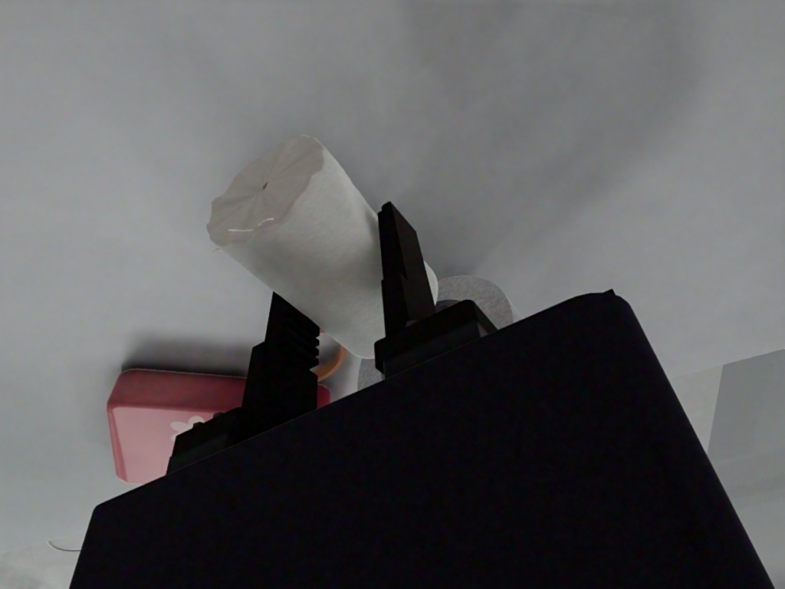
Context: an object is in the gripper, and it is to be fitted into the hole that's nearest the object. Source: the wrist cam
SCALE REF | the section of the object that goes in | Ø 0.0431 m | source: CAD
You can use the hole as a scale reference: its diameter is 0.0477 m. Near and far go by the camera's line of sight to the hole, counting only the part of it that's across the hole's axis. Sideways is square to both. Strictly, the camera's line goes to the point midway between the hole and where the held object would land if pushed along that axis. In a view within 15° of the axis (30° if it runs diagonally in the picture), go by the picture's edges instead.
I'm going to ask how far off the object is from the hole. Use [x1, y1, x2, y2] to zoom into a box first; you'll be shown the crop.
[170, 120, 590, 540]
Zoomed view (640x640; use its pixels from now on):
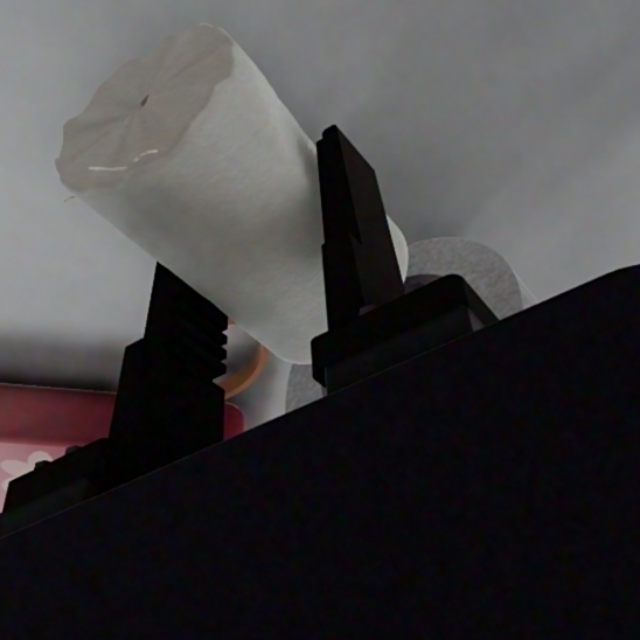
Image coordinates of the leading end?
(333, 287)
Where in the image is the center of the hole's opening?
(393, 347)
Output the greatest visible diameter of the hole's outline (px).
180
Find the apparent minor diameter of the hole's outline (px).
119
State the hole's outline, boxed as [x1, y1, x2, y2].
[321, 274, 472, 428]
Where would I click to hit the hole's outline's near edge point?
(440, 392)
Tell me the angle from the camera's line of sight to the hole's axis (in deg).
49
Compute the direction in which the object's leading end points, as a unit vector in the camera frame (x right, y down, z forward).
[0.55, 0.55, 0.63]
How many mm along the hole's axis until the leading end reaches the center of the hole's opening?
27.2 mm
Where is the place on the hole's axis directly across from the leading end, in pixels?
(332, 288)
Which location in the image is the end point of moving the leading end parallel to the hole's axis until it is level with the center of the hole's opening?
(394, 346)
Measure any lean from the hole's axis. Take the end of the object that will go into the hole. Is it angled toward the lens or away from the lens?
Away from the lens
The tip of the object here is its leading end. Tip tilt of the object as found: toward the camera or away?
As found, the tip is tilted 5° away from the camera.
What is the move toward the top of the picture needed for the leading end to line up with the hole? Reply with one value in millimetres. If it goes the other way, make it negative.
-0.3
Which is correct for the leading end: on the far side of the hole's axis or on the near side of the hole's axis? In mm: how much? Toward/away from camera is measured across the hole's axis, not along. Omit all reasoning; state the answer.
0.1 mm to the near side
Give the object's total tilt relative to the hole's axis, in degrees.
5
